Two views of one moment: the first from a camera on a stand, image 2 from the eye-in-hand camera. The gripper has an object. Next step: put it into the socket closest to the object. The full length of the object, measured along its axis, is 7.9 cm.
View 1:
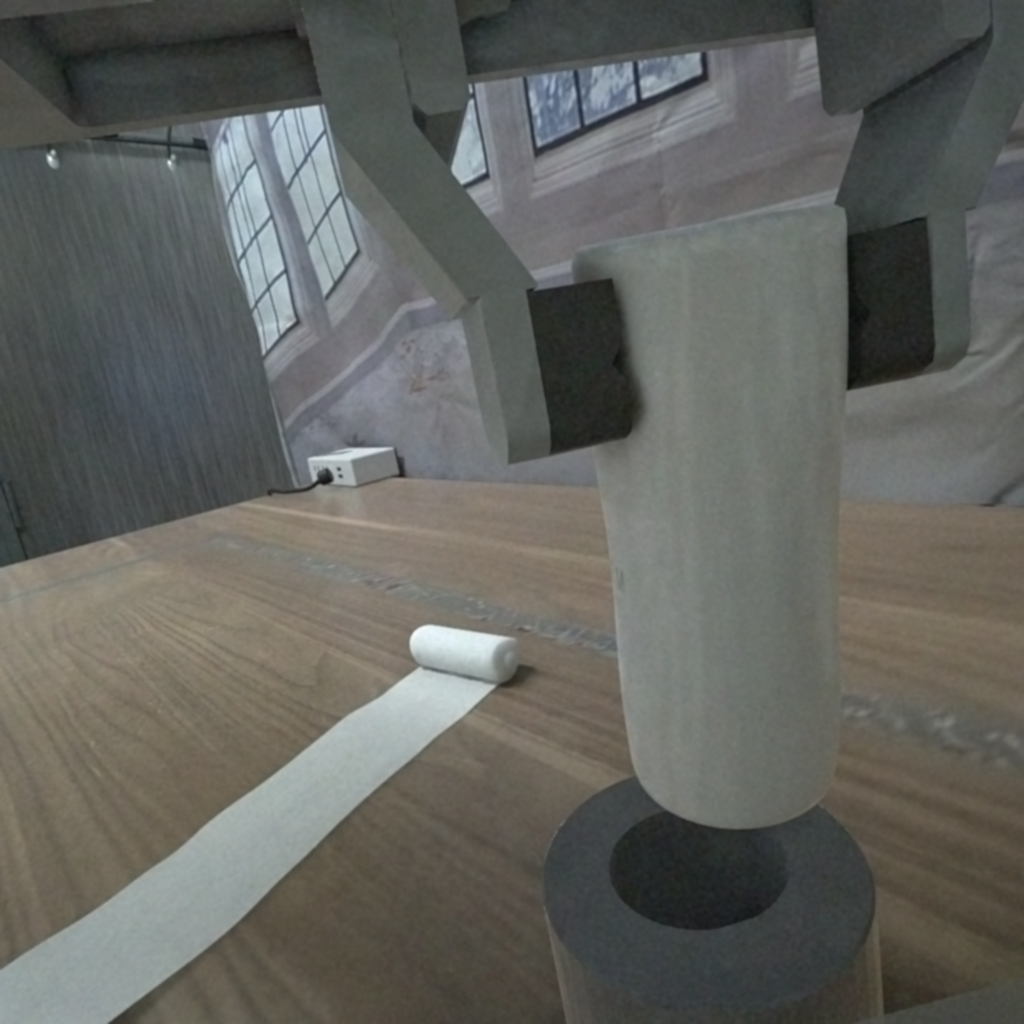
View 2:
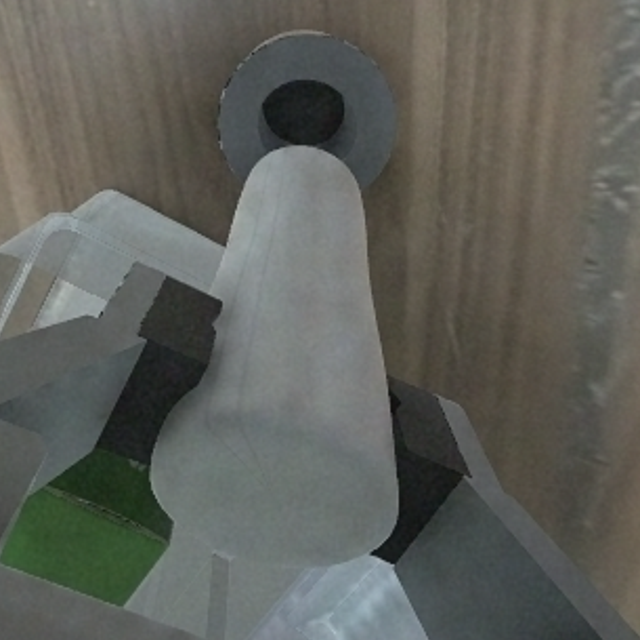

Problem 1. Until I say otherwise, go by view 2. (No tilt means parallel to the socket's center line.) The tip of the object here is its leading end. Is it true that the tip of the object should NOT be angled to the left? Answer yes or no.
no
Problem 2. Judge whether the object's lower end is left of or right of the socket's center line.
Left
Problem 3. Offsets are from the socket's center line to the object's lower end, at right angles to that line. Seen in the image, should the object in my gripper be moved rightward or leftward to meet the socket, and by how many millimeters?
Rightward, 3.9 mm
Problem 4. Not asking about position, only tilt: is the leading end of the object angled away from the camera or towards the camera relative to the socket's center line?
Towards
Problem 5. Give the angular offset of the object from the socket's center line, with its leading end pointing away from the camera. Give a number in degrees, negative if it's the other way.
-6.5
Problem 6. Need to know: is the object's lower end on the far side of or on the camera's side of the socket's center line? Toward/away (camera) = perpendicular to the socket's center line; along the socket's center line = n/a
Far side
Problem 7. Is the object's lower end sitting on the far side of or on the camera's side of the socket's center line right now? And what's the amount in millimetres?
Far side, 11.8 mm
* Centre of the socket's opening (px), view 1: [696, 861]
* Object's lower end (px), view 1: [731, 758]
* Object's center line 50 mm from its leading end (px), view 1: [714, 461]
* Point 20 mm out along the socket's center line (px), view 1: [684, 766]
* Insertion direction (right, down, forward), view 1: [0.17, 0.96, 0.22]
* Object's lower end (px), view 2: [303, 193]
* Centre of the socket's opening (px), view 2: [307, 127]
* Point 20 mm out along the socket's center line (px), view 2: [310, 143]
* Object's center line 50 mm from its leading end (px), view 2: [290, 327]
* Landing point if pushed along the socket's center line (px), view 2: [300, 163]
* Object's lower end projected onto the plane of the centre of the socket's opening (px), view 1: [747, 903]
